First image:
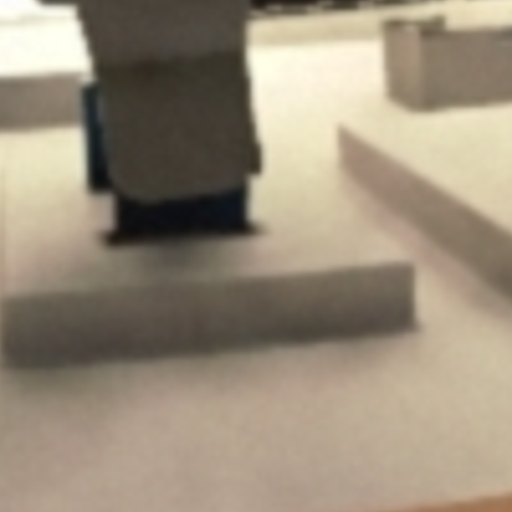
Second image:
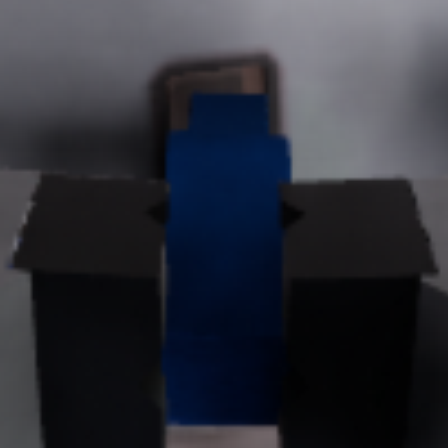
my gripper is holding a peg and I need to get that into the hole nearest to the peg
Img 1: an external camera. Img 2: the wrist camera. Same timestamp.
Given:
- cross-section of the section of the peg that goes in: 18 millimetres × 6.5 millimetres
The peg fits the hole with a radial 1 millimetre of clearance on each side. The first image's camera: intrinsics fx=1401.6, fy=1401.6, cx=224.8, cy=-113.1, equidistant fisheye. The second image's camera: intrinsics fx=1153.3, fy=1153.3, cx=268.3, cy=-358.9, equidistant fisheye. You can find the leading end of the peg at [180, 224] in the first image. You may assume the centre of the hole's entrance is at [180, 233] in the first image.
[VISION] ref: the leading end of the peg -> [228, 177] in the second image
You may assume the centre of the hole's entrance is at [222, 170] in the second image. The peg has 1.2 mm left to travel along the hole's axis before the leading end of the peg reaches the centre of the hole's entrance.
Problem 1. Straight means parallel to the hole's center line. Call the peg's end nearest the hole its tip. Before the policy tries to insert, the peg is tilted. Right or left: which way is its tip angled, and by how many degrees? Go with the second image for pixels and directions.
Right, 12 degrees
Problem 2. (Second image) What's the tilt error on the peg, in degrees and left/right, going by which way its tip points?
12° right
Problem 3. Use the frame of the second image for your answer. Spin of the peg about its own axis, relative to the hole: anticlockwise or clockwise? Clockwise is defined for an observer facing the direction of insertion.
Clockwise
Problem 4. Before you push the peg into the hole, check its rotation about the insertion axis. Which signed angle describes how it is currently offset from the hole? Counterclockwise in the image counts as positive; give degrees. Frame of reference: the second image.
-3°
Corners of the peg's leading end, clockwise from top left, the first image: [113, 215], [243, 214], [248, 232], [114, 234]
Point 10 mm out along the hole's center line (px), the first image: [176, 161]
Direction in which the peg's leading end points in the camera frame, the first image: [-0.03, 0.98, 0.17]
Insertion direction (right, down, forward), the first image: [0.05, 1.00, -0.01]
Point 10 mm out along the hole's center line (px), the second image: [245, 231]
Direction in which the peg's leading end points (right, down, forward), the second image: [-0.03, -0.14, 0.99]
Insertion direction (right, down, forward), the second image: [-0.22, -0.08, 0.97]
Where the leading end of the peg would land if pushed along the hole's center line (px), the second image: [226, 170]
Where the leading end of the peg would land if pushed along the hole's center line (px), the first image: [180, 233]
